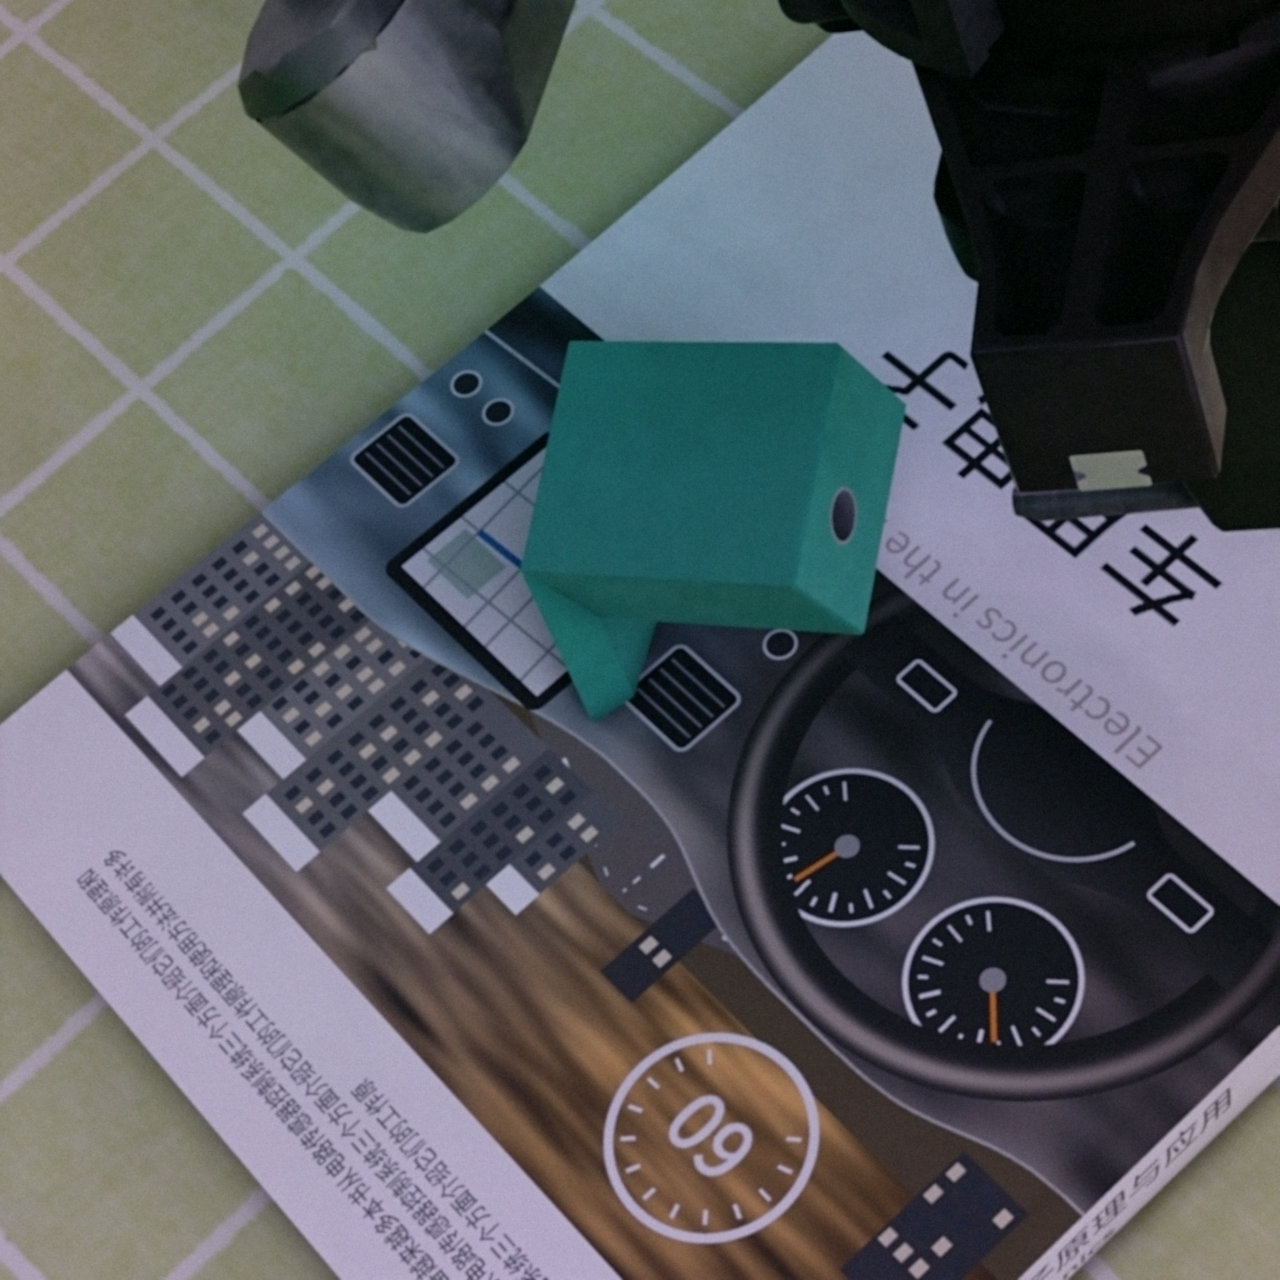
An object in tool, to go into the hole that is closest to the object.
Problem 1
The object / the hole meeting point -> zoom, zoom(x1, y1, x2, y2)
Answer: zoom(680, 200, 1200, 720)
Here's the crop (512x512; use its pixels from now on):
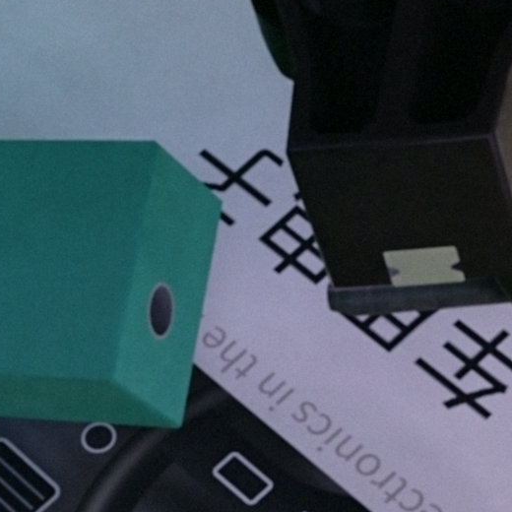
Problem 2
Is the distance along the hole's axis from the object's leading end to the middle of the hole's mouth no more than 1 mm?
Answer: No
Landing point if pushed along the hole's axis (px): (163, 290)
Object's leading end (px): (330, 296)
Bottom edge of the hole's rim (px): (160, 335)
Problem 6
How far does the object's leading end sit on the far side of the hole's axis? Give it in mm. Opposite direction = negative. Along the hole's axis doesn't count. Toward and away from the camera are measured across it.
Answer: +0.4
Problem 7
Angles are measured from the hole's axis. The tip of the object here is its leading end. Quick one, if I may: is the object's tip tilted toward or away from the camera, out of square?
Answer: Toward
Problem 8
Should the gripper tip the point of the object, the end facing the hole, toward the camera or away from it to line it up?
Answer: Away from it
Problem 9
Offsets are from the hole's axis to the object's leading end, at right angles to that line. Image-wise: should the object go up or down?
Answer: Down
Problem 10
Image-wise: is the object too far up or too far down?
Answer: Too far up
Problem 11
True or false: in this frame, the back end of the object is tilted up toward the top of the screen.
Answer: True
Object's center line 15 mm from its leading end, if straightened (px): (433, 300)
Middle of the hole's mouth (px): (161, 310)
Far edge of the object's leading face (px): (335, 297)
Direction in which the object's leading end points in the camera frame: [-0.92, 0.07, 0.40]
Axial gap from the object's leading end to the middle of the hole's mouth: 25.9 mm
